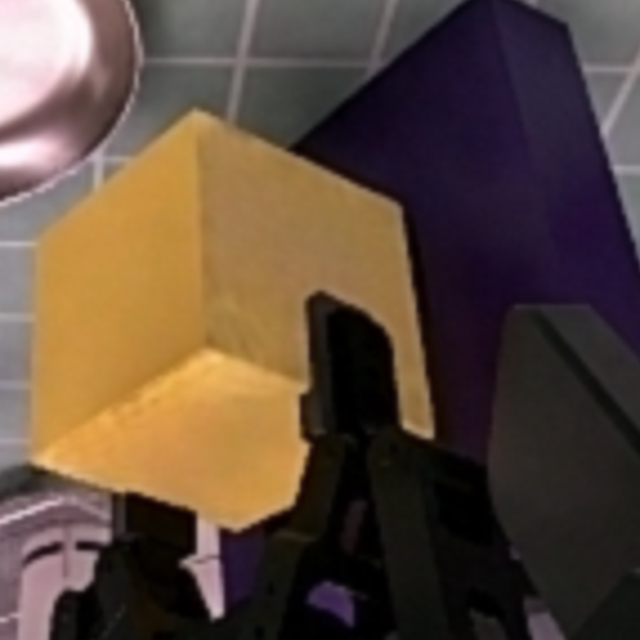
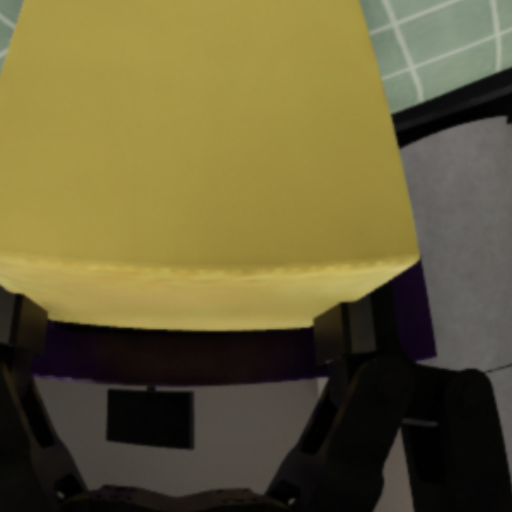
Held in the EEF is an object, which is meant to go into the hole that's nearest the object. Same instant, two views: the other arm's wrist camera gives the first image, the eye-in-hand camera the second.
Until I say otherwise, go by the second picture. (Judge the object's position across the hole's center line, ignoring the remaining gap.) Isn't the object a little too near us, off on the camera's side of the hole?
Yes
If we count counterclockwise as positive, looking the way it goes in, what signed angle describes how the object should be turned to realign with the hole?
2°
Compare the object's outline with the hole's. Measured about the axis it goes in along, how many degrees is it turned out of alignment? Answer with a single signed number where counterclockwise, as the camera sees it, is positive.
-2 degrees
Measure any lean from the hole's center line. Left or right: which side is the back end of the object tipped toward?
Right
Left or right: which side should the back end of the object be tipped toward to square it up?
Left
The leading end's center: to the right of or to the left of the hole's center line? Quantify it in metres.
Right, 0.003 m
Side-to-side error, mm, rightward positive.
3 mm
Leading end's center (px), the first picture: (319, 369)
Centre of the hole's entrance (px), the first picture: (339, 382)
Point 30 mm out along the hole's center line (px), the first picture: (251, 352)
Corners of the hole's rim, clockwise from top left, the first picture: (246, 333), (411, 211), (456, 444), (267, 551)
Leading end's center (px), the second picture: (182, 217)
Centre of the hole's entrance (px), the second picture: (174, 226)
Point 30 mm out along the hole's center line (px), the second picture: (167, 188)
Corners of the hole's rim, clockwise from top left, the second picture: (71, 132), (280, 127), (301, 328), (50, 329)
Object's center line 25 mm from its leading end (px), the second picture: (185, 182)
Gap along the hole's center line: 0.010 m
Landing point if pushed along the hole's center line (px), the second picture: (184, 227)
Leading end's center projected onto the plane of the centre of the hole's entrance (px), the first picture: (347, 379)
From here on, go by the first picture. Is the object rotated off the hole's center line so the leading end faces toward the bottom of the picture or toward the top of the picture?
Down
